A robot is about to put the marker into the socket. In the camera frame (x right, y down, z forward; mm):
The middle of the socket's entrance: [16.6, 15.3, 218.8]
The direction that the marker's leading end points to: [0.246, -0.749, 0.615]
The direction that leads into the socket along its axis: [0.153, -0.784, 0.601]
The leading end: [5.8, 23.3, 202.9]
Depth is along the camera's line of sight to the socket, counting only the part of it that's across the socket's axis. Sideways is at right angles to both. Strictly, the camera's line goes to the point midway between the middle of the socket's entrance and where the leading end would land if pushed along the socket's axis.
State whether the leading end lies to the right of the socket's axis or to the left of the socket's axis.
Left
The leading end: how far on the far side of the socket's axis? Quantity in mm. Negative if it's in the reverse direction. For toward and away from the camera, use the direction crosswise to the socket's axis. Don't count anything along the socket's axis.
-7
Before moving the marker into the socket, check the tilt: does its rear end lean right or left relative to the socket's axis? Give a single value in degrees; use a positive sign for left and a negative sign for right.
6
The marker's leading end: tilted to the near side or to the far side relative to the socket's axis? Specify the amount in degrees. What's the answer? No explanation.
2 degrees to the far side
